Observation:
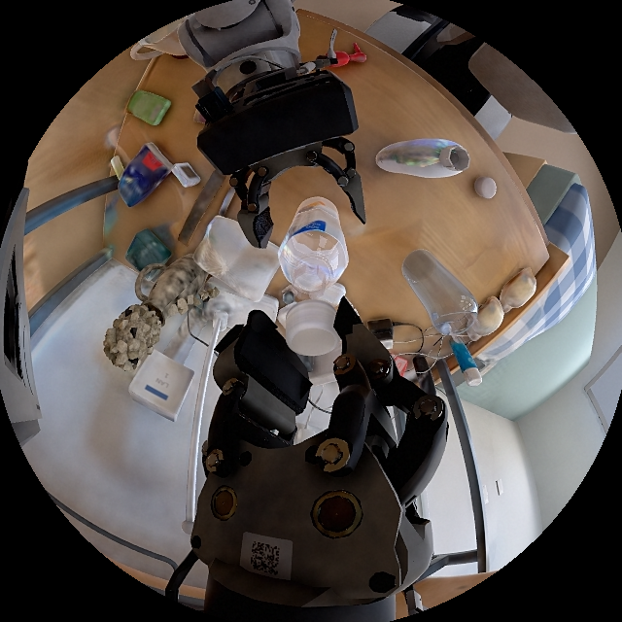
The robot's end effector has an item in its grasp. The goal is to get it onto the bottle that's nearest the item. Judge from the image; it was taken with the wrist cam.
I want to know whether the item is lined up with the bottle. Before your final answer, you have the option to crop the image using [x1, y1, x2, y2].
[240, 250, 370, 380]
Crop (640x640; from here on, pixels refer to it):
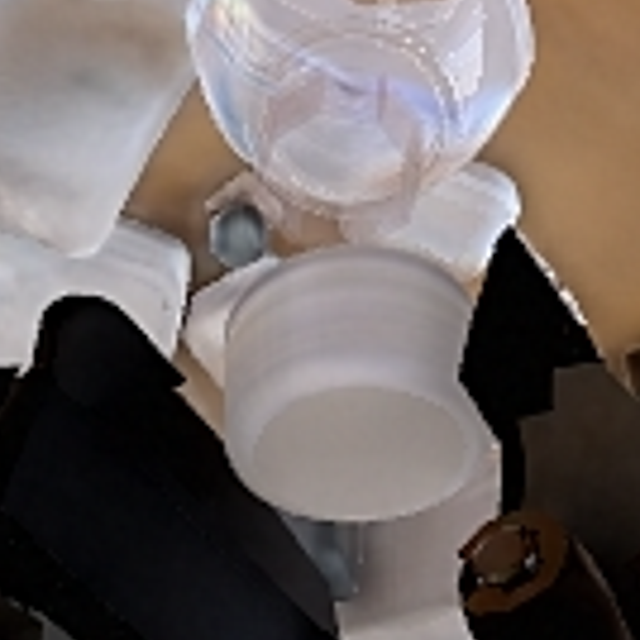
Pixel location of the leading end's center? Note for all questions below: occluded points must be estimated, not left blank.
(352, 336)
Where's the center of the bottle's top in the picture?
(335, 182)
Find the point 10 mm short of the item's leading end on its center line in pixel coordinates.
(356, 402)
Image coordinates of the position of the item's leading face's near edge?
(364, 241)
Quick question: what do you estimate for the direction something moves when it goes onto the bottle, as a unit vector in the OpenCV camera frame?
[0.05, -0.61, 0.79]
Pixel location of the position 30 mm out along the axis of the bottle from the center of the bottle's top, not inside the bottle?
(320, 316)
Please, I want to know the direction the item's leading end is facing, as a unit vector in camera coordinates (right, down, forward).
[-0.05, -0.71, 0.70]
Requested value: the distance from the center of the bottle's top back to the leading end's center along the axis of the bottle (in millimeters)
30.5
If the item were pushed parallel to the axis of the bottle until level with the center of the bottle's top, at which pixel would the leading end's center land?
(362, 198)
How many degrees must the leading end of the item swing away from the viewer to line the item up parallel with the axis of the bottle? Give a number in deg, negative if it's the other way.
7.7
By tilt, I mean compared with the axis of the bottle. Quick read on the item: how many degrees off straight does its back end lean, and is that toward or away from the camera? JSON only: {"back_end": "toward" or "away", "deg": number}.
{"back_end": "away", "deg": 7.7}
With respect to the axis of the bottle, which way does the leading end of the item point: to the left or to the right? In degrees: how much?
6.0° left
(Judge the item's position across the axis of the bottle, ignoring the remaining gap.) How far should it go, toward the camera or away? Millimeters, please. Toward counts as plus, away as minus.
+2.1 mm
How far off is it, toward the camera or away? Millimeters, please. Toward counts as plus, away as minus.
-2.1 mm
